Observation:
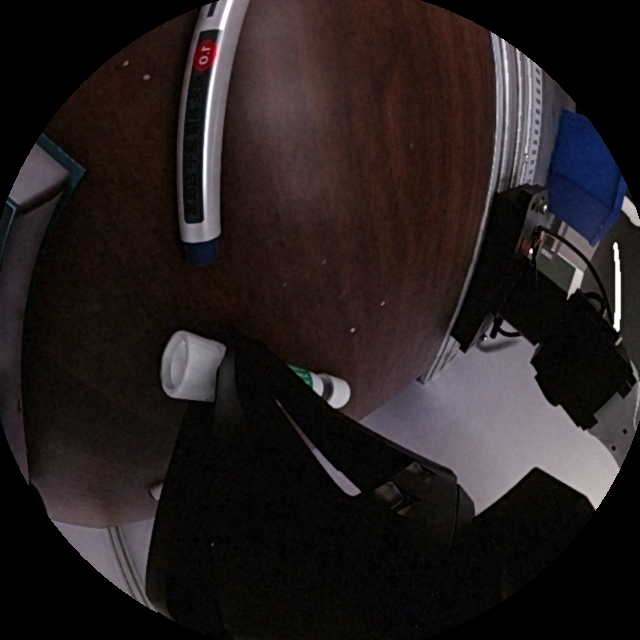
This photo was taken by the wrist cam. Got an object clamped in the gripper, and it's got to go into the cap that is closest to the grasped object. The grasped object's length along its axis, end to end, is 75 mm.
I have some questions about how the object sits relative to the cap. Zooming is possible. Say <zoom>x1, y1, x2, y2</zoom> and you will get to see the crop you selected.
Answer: <zoom>270, 330, 370, 430</zoom>
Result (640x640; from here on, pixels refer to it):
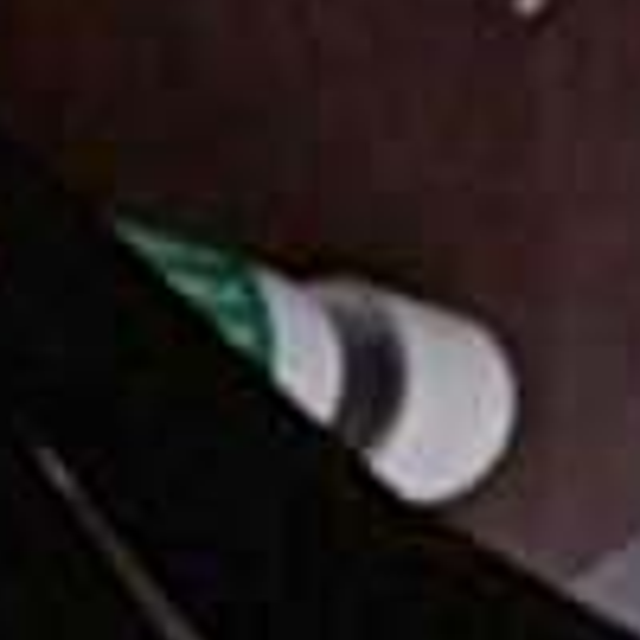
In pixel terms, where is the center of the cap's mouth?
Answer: [312, 381]
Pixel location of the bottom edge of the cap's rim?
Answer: [293, 474]
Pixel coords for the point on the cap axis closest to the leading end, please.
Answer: [239, 366]
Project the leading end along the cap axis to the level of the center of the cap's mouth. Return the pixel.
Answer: [336, 386]
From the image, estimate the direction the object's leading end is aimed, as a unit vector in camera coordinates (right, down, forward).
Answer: [0.47, 0.31, 0.82]
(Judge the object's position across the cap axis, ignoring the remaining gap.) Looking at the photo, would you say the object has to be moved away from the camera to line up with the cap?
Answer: Yes
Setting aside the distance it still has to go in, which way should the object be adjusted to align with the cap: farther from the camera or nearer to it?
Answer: Farther
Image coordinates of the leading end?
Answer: [264, 371]
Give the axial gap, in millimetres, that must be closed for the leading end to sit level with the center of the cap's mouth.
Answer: 11.2 mm
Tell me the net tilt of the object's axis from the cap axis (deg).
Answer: 5°
